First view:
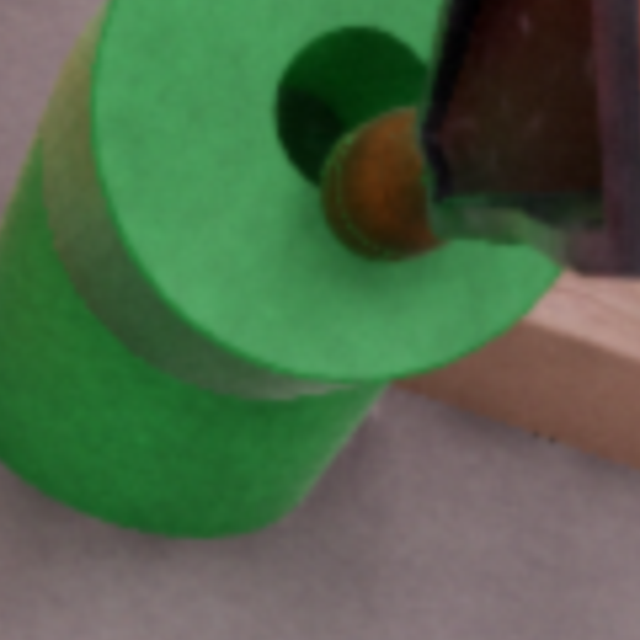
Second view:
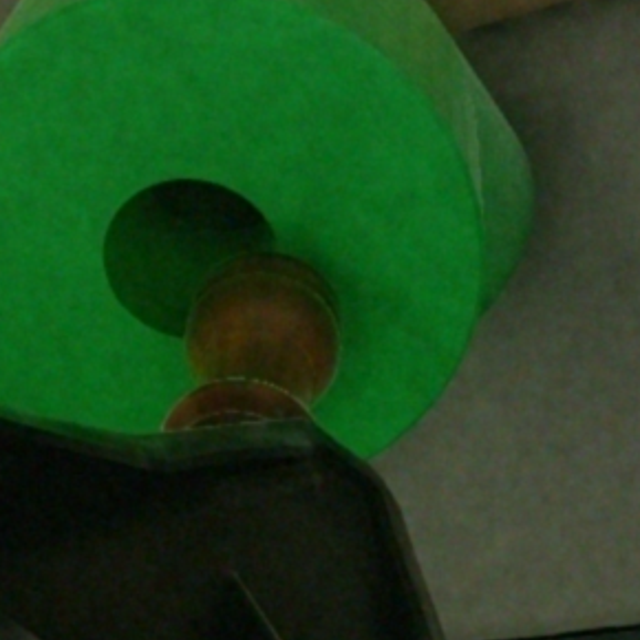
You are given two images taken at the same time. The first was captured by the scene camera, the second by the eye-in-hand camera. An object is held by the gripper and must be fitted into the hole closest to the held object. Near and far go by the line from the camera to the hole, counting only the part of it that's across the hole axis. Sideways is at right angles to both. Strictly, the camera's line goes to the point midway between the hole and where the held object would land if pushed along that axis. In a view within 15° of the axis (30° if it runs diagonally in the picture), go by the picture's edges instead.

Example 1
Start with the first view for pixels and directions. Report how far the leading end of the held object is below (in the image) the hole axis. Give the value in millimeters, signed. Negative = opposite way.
+10.9
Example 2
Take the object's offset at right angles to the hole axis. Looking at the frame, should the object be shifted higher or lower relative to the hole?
Higher
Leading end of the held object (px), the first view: [388, 193]
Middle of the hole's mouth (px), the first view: [356, 112]
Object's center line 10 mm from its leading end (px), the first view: [419, 177]
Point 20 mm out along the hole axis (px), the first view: [420, 72]
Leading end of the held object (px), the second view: [267, 317]
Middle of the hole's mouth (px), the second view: [191, 260]
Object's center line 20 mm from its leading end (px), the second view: [250, 404]
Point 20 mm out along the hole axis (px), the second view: [168, 342]
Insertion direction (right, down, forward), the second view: [0.17, -0.39, 0.90]
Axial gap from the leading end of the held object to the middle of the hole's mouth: 1.8 mm
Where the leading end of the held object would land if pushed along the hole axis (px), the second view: [268, 310]
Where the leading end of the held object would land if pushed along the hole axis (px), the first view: [382, 195]
